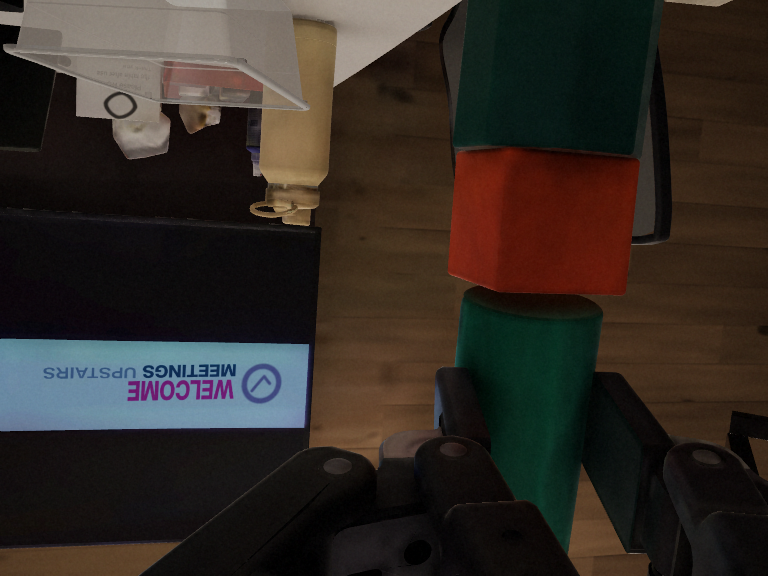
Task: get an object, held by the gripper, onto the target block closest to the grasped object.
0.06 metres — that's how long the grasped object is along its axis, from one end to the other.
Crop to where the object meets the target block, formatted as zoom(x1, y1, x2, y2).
zoom(358, 150, 768, 560)
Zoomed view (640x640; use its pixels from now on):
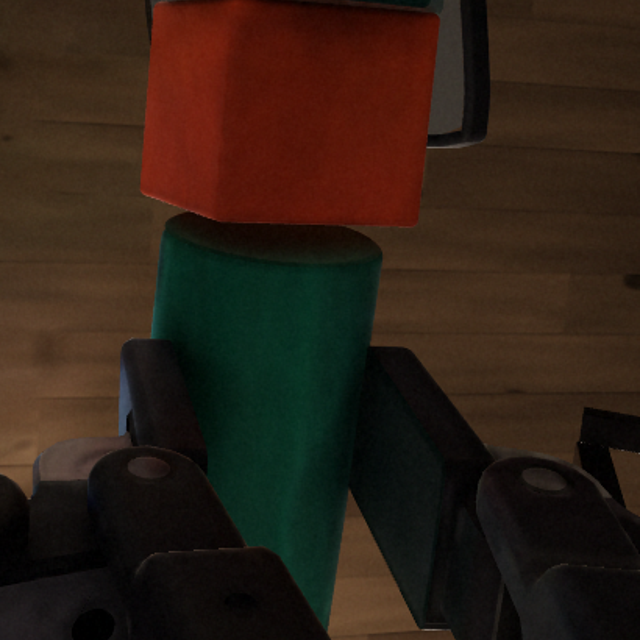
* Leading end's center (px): [271, 233]
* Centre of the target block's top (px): [270, 211]
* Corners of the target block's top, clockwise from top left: [136, 195], [316, 202], [420, 229], [213, 222]
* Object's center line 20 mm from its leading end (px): [255, 366]
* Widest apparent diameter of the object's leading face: 223 px
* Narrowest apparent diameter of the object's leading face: 53 px
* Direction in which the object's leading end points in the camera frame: [0.07, -0.97, -0.25]
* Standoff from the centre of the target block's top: 2.8 mm
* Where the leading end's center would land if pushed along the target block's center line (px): [273, 213]
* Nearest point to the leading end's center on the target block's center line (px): [268, 230]

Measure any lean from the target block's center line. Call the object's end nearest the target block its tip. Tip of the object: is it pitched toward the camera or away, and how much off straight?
Toward, 7°
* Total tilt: 7°
